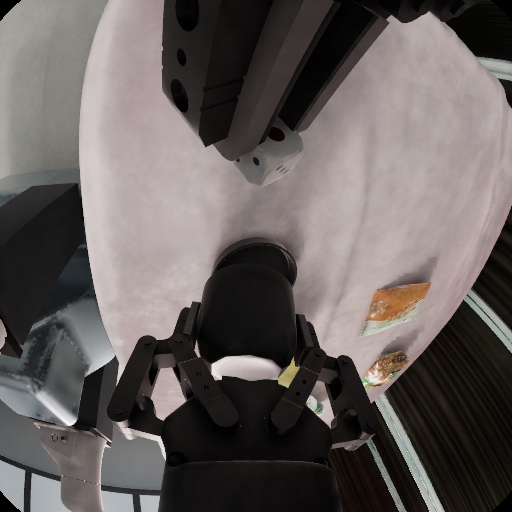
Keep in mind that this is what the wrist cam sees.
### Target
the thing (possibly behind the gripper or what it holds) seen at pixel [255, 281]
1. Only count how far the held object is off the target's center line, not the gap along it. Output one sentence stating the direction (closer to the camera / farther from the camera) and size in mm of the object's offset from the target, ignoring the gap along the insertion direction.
The object is 7 mm closer to the camera.
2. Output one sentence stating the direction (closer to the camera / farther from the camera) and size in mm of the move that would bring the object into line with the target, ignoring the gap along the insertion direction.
Move it 7 mm farther from the camera.
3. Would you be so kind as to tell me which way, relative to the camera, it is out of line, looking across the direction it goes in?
Toward the camera
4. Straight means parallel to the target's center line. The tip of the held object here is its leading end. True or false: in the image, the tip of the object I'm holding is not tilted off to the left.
True
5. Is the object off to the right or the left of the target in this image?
The left
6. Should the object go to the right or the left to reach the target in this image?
The right
